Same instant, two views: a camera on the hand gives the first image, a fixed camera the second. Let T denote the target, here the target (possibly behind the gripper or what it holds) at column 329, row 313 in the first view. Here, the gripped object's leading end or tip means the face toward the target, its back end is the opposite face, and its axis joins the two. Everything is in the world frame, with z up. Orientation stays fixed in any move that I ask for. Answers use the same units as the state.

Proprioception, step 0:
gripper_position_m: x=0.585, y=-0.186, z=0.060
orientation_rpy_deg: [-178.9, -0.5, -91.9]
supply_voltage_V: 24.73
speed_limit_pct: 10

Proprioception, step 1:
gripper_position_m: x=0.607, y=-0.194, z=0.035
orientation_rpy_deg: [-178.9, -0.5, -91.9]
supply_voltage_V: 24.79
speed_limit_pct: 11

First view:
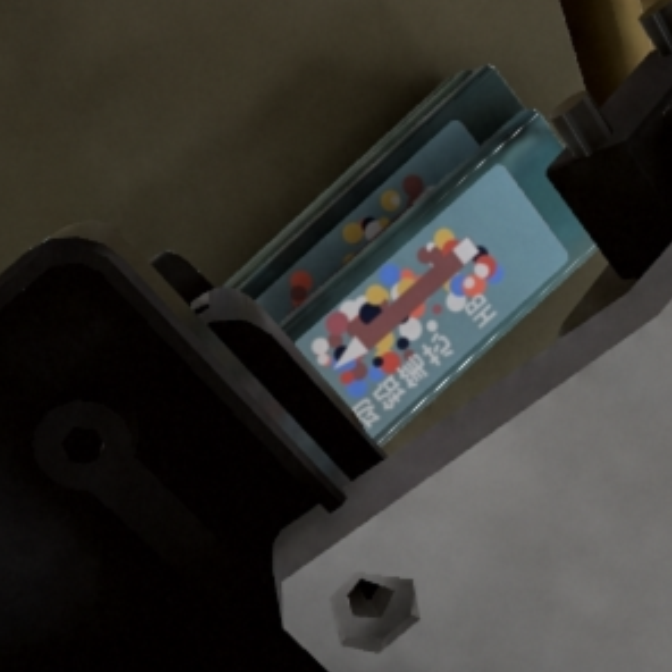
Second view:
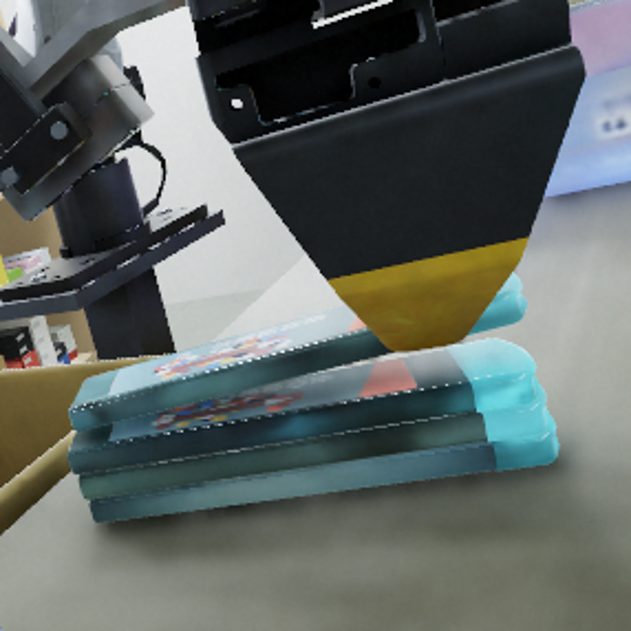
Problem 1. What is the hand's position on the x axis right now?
0.607 m
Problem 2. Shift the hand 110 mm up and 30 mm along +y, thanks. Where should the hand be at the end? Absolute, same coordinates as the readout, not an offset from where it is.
x=0.607, y=-0.164, z=0.145
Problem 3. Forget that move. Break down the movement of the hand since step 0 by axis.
x=0.022, y=-0.008, z=-0.025
